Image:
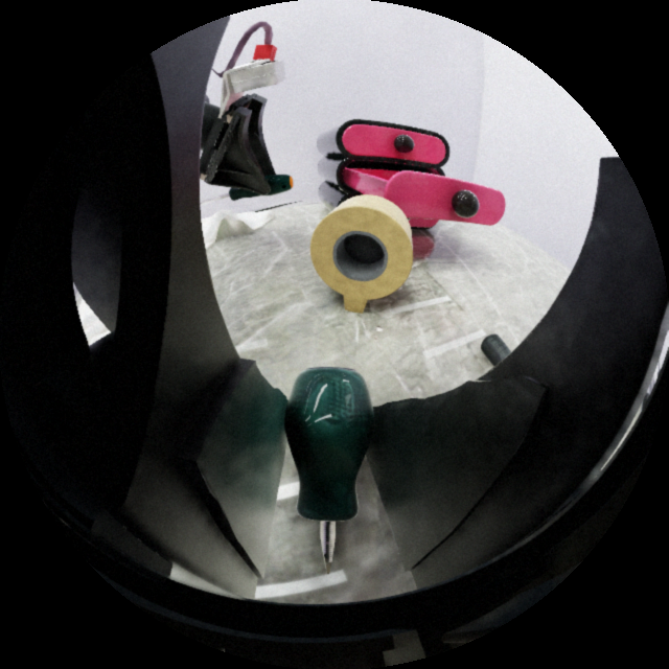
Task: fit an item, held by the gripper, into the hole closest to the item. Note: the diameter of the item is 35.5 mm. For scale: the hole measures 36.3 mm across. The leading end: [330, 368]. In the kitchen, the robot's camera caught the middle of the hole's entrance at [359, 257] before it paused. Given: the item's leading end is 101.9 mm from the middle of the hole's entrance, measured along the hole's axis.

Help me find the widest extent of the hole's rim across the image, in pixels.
49 px
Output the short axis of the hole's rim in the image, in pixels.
43 px
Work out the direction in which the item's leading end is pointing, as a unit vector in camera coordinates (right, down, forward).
[0.02, -0.96, 0.29]
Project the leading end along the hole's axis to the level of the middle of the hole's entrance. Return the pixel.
[368, 259]
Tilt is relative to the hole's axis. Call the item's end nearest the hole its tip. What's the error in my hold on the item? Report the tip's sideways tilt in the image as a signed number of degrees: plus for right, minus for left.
-19.0°
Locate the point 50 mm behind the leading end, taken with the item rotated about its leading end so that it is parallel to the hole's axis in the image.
[286, 490]
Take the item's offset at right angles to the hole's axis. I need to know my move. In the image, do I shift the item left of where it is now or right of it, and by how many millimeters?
Left of it, 6.7 mm
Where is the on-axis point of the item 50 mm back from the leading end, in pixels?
[328, 488]
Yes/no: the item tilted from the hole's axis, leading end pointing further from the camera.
No
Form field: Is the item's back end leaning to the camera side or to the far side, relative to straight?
The back end leans 25.2° to the far side.
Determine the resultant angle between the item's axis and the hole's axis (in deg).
31.2°
